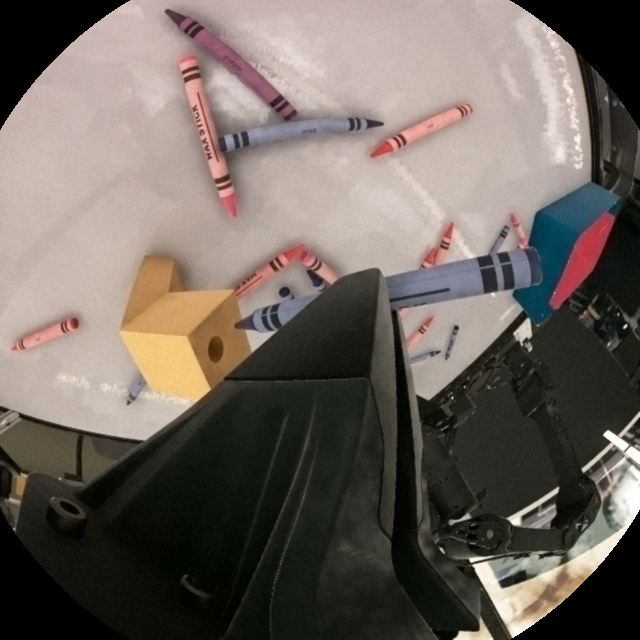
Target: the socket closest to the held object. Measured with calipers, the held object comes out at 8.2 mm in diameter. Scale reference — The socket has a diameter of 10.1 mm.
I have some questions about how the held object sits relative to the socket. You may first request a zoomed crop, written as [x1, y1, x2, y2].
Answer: [170, 260, 330, 420]
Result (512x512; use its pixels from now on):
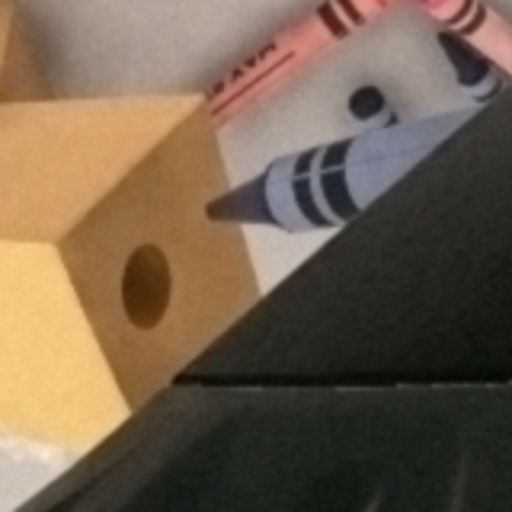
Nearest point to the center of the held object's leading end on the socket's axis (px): (198, 291)
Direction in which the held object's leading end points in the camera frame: [-0.82, 0.15, 0.55]
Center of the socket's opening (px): (147, 286)
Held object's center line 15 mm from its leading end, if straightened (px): (330, 215)
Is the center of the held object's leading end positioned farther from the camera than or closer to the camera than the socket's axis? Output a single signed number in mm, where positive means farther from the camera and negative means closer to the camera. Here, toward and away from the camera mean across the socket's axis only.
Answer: 1.9
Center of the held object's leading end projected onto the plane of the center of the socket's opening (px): (160, 210)
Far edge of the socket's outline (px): (171, 286)
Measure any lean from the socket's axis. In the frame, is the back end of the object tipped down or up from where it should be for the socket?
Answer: up
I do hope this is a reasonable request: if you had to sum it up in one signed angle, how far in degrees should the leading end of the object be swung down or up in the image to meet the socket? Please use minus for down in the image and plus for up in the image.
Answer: +7.6°
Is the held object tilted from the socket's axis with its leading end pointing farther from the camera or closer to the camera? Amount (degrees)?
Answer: 21.9° farther
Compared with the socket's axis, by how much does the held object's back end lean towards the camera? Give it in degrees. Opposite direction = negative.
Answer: 21.9
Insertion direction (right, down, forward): [-0.98, -0.02, 0.22]
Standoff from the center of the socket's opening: 7.2 mm
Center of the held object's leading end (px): (211, 211)
